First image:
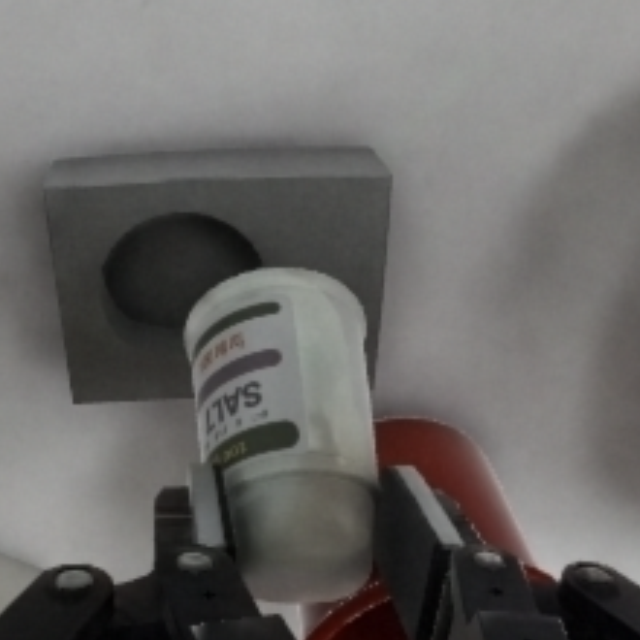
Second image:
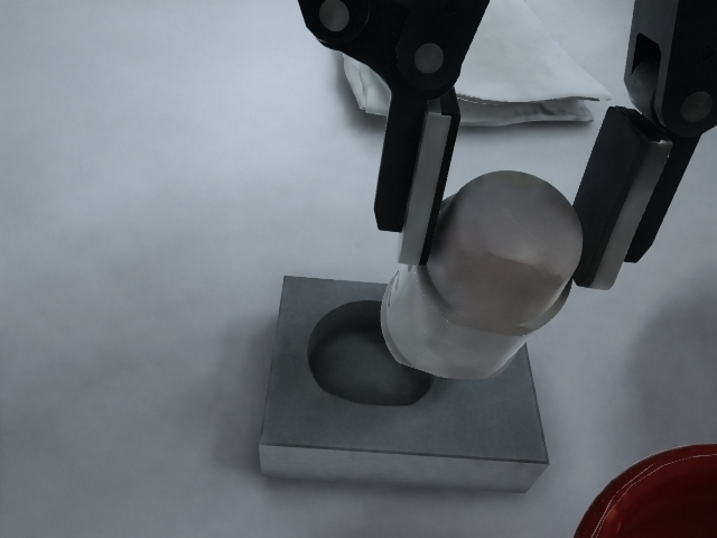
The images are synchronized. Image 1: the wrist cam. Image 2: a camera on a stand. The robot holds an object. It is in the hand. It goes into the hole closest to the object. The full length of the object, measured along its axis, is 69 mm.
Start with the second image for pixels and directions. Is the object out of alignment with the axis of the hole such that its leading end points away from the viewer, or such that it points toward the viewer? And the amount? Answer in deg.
20° away
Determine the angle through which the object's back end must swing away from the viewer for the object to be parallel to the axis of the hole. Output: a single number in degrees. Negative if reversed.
20
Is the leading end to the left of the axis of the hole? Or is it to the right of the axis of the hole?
right
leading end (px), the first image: (274, 328)
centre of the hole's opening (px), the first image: (183, 290)
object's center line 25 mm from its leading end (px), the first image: (285, 412)
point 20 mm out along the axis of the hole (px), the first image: (185, 326)
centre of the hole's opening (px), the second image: (373, 352)
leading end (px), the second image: (449, 319)
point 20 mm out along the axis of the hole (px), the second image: (380, 318)
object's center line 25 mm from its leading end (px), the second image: (469, 294)
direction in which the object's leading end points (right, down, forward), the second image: [-0.08, 0.36, 0.93]
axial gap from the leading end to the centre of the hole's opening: 22.6 mm
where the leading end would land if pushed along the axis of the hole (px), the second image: (436, 358)
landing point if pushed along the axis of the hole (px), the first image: (264, 288)
